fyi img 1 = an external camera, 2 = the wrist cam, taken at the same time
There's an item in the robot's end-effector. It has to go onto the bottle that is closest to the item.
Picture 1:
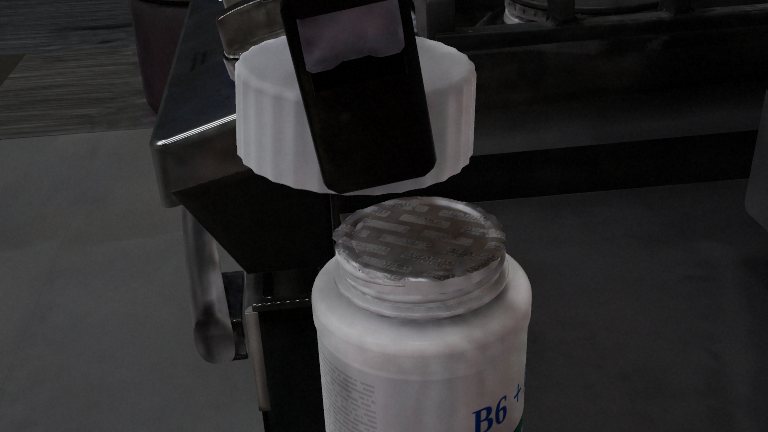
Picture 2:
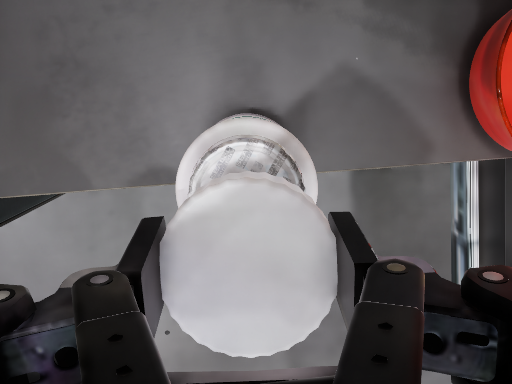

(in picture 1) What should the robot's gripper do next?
Swing the item's rear end 3 degrees to the left, pivoting on its leading end. Shift the item 14 mm to the right and 1 mm further from the camera. Then slide it straight on.
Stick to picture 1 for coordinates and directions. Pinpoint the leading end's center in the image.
x=355, y=145
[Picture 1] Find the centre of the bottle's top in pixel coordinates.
x=419, y=233
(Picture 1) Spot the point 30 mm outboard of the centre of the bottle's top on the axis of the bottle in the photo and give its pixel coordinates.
x=417, y=112
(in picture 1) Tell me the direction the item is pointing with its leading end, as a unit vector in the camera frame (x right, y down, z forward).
[-0.03, 0.89, 0.45]
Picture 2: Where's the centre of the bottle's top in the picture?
x=246, y=197
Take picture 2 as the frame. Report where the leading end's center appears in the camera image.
x=249, y=254
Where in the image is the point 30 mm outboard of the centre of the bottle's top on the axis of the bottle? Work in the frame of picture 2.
x=246, y=214
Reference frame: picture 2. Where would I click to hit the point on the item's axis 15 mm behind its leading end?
x=248, y=266
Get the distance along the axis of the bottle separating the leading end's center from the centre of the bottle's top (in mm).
23 mm
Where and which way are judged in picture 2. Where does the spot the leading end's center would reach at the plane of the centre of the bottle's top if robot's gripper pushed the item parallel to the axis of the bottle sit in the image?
x=249, y=236
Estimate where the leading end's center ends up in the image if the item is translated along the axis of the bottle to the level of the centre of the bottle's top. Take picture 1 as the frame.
x=359, y=238
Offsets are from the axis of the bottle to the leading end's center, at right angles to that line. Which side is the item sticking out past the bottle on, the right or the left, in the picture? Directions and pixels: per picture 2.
right
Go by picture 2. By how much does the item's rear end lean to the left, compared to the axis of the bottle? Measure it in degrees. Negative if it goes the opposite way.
1
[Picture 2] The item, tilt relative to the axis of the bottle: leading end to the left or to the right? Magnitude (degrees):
Right, 1 degree
